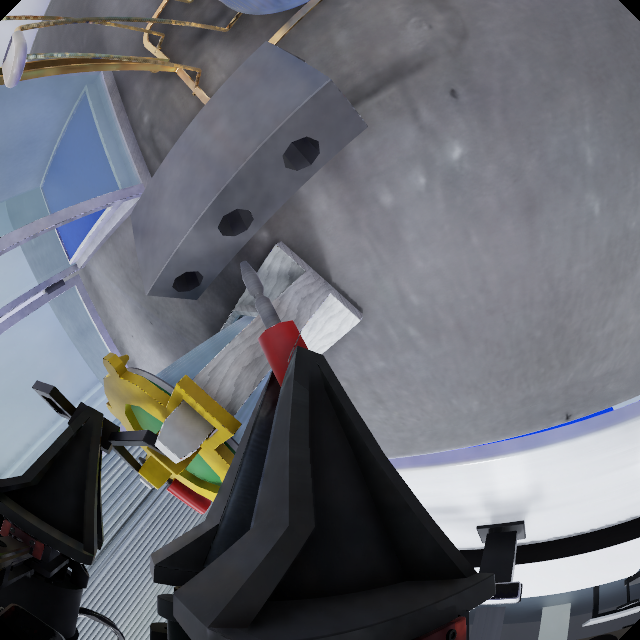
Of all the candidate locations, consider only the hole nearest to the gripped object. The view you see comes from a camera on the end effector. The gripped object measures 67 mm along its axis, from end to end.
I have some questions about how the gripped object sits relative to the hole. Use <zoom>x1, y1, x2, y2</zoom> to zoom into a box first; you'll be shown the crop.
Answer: <zoom>160, 140, 380, 360</zoom>
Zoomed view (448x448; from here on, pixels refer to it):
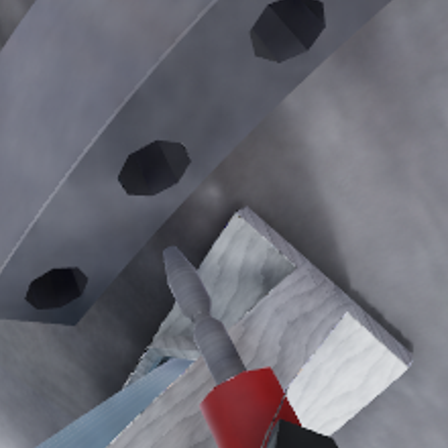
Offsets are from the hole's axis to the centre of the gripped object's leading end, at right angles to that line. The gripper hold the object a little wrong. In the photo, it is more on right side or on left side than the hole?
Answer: Left side
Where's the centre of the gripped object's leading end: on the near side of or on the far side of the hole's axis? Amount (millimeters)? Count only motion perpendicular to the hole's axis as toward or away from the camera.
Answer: far side, 2.5 mm
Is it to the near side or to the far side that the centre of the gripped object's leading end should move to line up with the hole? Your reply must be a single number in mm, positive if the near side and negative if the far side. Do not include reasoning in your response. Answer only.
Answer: 2.5
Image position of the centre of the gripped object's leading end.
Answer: (169, 249)
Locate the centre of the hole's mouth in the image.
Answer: (154, 169)
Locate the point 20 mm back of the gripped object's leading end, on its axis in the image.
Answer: (209, 332)
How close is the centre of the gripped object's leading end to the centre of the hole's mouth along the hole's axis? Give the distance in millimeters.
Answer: 18.4 mm
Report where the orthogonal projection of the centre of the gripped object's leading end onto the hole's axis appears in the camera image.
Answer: (186, 232)
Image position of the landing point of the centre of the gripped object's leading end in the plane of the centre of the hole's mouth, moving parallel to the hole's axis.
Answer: (139, 185)
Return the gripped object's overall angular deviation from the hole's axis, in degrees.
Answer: 1.1°
